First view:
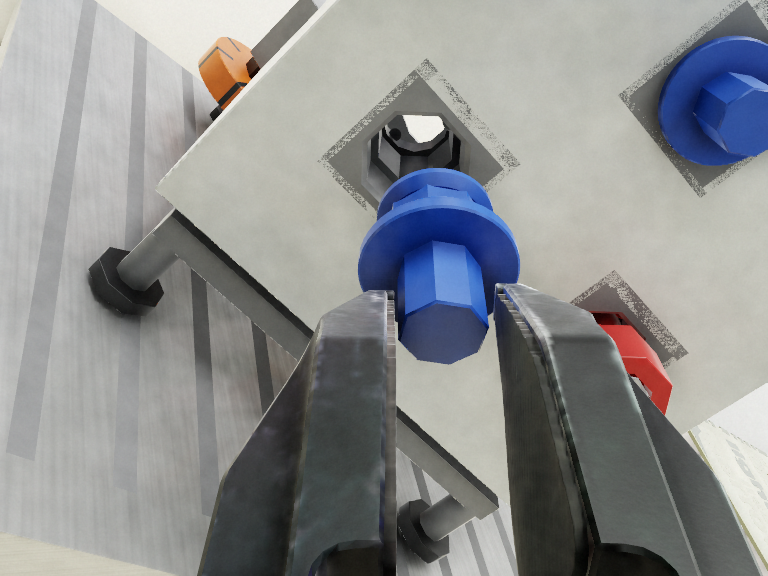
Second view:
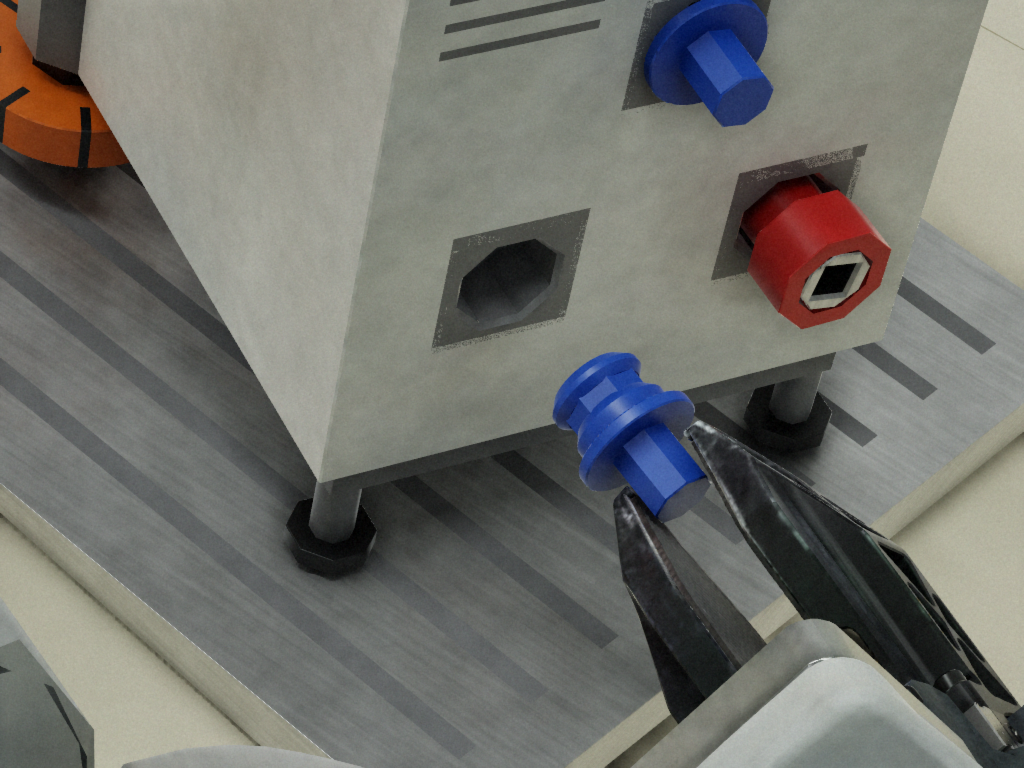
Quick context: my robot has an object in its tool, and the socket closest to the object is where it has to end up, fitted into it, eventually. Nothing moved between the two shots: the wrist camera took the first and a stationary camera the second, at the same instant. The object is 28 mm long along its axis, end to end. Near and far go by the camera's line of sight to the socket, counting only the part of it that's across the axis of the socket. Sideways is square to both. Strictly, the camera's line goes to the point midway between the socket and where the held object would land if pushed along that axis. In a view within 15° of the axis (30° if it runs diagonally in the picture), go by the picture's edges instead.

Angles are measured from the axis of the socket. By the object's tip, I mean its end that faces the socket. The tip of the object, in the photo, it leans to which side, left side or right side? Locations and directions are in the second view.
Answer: left
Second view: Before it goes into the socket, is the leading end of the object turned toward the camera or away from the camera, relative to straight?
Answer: toward
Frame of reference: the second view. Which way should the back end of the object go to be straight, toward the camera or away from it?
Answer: Toward the camera, by 12°.
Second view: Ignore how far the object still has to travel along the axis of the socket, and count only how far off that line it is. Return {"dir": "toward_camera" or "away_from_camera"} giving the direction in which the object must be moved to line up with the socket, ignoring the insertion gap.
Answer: {"dir": "away_from_camera"}
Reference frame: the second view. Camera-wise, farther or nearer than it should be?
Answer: Nearer
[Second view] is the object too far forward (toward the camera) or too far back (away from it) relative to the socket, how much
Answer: too far forward, 2.8 mm
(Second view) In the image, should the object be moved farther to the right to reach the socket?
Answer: No
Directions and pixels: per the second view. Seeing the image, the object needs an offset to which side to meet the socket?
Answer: The left
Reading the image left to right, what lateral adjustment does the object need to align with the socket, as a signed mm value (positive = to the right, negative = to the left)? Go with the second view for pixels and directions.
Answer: -2.2 mm
